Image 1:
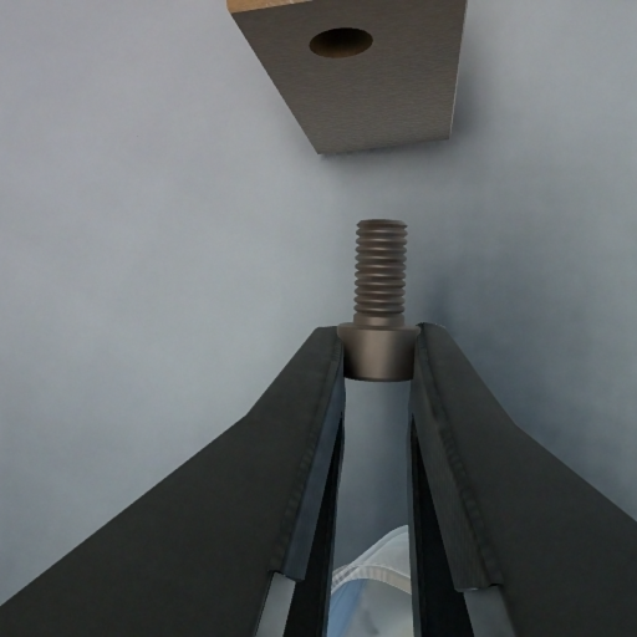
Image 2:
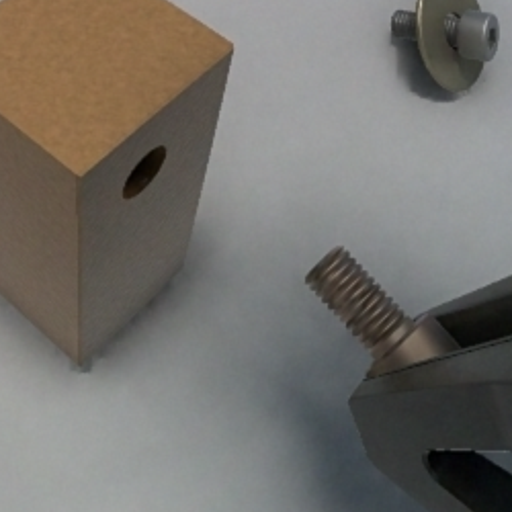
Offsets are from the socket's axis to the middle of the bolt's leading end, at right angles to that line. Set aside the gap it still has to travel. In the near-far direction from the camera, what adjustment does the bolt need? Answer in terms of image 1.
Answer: Move it farther from the camera.
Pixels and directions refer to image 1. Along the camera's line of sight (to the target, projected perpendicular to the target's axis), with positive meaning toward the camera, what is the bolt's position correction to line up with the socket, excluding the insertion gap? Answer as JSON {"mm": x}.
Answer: {"mm": -3.9}
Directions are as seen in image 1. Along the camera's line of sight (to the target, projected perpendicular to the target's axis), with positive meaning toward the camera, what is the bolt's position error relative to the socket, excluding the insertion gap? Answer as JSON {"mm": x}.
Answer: {"mm": 3.9}
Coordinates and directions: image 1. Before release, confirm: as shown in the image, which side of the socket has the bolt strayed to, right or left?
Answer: Right
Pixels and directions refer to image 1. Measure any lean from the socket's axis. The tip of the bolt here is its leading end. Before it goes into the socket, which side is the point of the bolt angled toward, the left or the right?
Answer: It's angled toward the right.
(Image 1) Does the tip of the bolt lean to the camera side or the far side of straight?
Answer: It leans to the camera side, by 5°.
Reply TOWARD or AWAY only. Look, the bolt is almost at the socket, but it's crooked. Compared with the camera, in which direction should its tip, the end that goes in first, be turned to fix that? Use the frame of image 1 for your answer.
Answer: AWAY
